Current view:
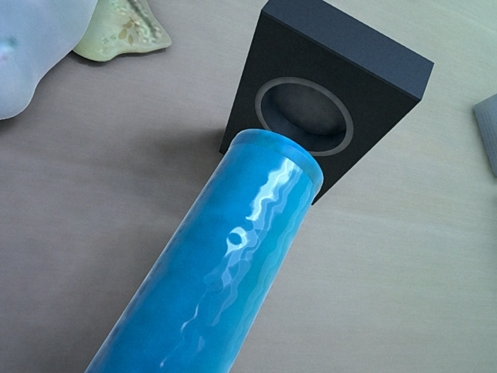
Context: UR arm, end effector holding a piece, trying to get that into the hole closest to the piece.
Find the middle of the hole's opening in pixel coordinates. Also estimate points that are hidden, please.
(301, 120)
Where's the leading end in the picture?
(278, 160)
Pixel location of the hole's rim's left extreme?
(261, 98)
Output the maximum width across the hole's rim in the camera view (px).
91 px
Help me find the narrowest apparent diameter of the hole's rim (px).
61 px
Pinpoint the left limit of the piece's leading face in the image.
(235, 137)
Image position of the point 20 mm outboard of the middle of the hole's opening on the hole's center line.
(286, 147)
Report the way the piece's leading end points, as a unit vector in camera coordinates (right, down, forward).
[0.46, -0.79, 0.40]
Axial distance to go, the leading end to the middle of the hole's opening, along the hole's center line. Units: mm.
35 mm
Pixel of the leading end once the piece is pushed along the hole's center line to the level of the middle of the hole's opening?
(305, 111)
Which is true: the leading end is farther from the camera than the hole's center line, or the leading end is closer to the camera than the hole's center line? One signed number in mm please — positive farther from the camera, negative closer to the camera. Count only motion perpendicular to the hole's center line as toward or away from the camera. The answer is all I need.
-7
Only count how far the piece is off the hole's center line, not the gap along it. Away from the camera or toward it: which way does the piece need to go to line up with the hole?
away
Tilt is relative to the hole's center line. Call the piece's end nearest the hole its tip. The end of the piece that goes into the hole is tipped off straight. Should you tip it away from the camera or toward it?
away
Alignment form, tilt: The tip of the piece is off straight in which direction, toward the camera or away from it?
The tip is off straight by 4° toward the camera.
